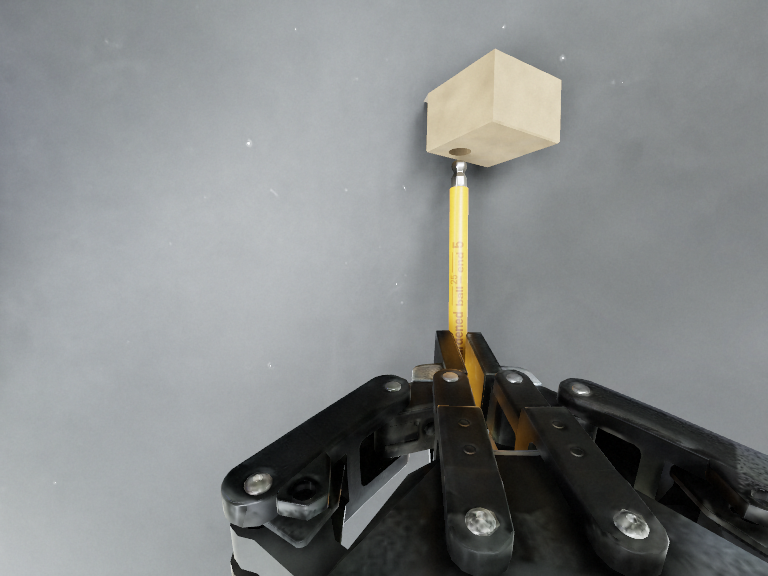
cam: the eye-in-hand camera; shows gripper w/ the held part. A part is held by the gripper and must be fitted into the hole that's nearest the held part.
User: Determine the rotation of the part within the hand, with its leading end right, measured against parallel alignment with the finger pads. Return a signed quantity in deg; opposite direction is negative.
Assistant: 0.1

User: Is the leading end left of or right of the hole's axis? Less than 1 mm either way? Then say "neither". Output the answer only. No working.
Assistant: neither

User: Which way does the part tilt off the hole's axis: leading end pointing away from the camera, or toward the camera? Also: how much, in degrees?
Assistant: away, 0.7°

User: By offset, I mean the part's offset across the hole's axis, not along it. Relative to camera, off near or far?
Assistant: Far

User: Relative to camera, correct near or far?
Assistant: Near

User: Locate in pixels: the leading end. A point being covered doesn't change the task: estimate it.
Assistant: (459,161)

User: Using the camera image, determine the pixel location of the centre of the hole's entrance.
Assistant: (459,151)

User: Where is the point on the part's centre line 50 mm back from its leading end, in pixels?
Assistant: (458,279)

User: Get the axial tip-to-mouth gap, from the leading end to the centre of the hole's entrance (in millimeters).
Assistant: 2 mm

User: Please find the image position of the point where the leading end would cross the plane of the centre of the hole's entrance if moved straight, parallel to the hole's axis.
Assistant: (459,155)
